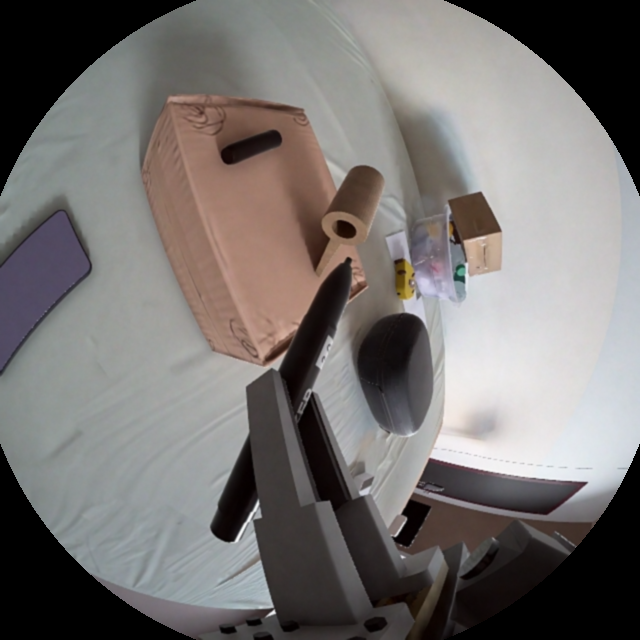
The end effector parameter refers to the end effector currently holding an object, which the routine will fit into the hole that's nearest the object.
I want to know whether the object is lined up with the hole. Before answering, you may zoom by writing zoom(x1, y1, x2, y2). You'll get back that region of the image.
zoom(270, 190, 470, 390)
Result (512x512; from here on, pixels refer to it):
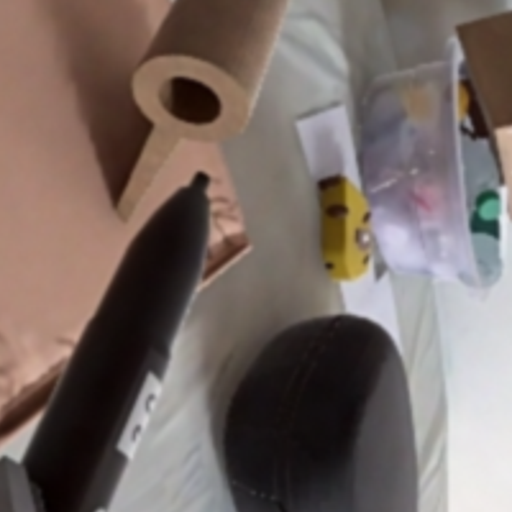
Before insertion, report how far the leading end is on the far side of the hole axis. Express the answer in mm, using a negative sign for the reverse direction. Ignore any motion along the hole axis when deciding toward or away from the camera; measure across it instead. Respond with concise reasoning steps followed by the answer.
Leading end at [204, 172], hole at [189, 101]
Gap along the axis ≈ 23.1 mm
Pushed straight in, it lands at [236, 91]
Its miss has a component of 26.7 px nearer to the camera
Scale that way ≈ 3.06 px/mm
Offset = 26.7 / 3.06 = 8.7 mm
=> -8.7
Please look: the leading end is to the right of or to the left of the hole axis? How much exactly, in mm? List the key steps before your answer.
Leading end at [204, 172], hole at [189, 101]
Gap along the axis ≈ 23.1 mm
Pushed straight in, it lands at [236, 91]
Its miss has a component of 39.5 px to the right
Scale that way ≈ 4.63 px/mm
Offset = 39.5 / 4.63 = 8.5 mm
=> right, 8.5 mm
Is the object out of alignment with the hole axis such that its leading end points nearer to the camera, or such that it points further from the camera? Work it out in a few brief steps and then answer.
Leading end at [204, 172]
50 mm back along its center line: [98, 409]
If it were straight, that would be at [108, 417]
The difference has a component of 2.8 px nearer to the camera
At about 1.25 px/mm, that's 2.8 / 1.25 = 2.2 mm
Its tail end leans asin(2.2 / 50) = 3° that way, so its leading end points further from the camera
=> further
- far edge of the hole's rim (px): [182, 121]
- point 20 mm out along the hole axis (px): [159, 167]
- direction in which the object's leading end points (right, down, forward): [0.38, -0.85, 0.37]
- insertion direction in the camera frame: [0.35, -0.88, 0.33]
